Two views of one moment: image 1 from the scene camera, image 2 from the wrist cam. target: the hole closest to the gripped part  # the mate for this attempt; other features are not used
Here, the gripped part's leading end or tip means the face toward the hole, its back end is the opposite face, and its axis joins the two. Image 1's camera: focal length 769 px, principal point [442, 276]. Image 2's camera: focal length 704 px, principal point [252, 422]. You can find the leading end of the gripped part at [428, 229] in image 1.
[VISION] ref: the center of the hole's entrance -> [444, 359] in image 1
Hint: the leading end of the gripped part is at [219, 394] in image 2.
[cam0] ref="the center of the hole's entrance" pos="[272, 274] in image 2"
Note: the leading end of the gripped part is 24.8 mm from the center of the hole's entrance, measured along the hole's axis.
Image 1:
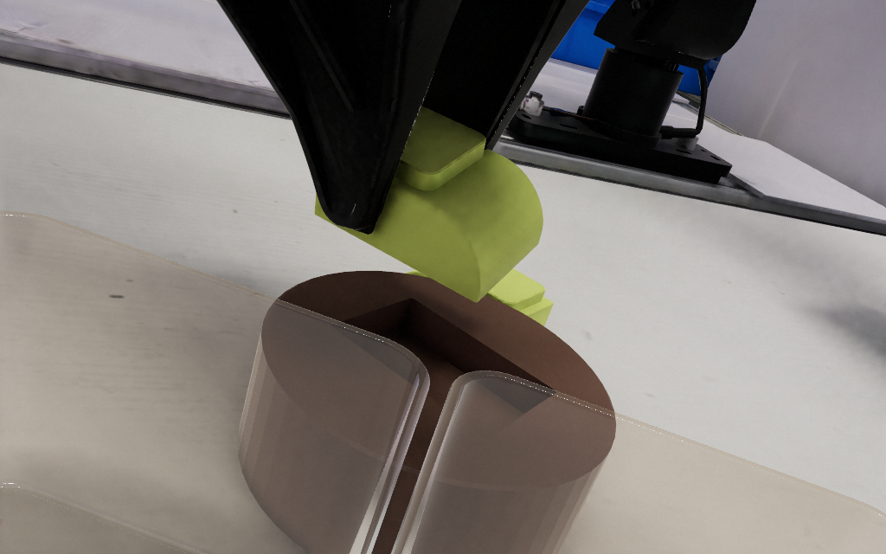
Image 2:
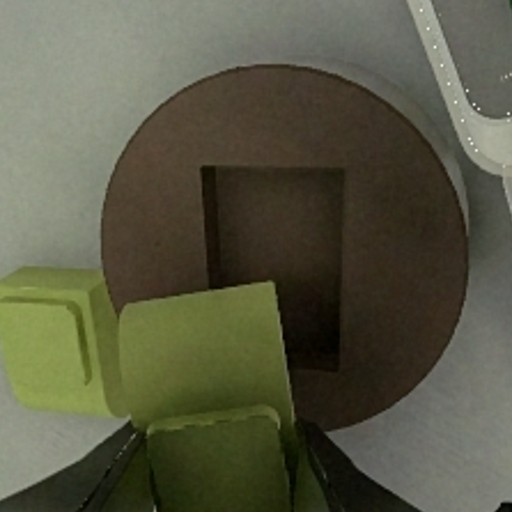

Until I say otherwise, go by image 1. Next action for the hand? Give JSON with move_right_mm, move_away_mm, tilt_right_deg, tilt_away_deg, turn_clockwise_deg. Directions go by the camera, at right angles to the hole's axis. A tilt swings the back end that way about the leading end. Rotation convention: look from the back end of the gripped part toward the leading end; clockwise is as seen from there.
{"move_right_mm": 14.1, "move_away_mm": -16.0, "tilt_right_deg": 5, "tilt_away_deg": 14, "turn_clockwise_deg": 8}
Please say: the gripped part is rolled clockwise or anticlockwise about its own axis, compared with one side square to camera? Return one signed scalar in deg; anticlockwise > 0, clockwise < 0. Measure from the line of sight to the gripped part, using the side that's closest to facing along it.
-27
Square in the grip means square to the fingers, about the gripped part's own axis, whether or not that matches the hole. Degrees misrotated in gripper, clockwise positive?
-12°
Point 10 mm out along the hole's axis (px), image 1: [456, 324]
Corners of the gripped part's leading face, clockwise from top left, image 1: [313, 214], [388, 168], [539, 244], [476, 304]
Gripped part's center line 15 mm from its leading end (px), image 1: [437, 179]
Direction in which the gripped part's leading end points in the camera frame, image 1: [-0.17, 0.77, 0.62]
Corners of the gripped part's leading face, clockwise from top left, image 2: [124, 303], [273, 280], [303, 475], [172, 492]
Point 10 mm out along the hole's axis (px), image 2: [262, 288]
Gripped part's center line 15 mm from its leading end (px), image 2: [215, 425]
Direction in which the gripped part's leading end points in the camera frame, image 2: [0.01, -0.46, 0.89]
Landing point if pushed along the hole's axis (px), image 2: [247, 349]
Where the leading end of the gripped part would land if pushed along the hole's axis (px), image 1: [401, 312]
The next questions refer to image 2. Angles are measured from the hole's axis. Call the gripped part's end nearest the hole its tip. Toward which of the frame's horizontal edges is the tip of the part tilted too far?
Toward the bottom edge
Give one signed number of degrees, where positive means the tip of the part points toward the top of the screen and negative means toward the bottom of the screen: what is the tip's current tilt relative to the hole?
-3
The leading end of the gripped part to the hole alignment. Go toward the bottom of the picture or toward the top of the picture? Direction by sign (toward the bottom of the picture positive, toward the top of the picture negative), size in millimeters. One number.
-20.4
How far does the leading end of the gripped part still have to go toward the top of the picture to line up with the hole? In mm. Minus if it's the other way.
+20.4
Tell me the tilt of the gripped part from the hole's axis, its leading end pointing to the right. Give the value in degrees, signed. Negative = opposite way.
-14
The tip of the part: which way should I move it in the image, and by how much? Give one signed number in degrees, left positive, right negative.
-14°
